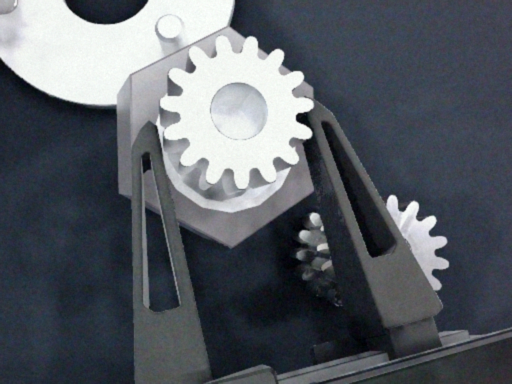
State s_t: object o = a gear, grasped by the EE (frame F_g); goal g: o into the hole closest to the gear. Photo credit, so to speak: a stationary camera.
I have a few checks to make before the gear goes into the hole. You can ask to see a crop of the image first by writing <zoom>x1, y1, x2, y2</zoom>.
<zoom>60, 0, 340, 280</zoom>
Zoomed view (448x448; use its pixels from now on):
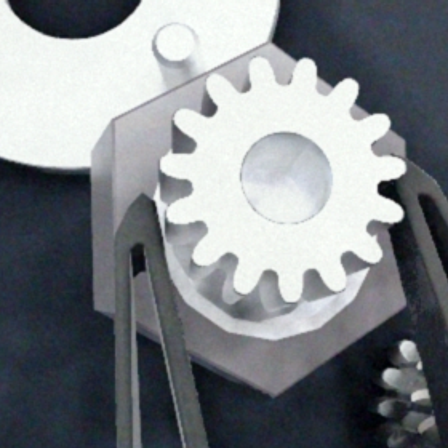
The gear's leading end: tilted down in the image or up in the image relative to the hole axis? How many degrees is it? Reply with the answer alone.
8 degrees down
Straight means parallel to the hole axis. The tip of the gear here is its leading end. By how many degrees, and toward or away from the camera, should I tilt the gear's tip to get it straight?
10 degrees, toward the camera.
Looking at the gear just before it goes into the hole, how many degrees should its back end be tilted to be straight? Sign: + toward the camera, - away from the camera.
-10°
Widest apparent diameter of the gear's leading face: 211 px
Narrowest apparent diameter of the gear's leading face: 202 px
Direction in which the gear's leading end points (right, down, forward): [-0.19, 0.05, 0.98]
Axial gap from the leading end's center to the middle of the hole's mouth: 0.0142 m
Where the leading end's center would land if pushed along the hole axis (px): (245, 213)
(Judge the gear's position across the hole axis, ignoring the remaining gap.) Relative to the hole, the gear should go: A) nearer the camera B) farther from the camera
B
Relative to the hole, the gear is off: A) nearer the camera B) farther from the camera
A
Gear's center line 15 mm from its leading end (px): (277, 190)
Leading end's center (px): (267, 206)
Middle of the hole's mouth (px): (272, 220)
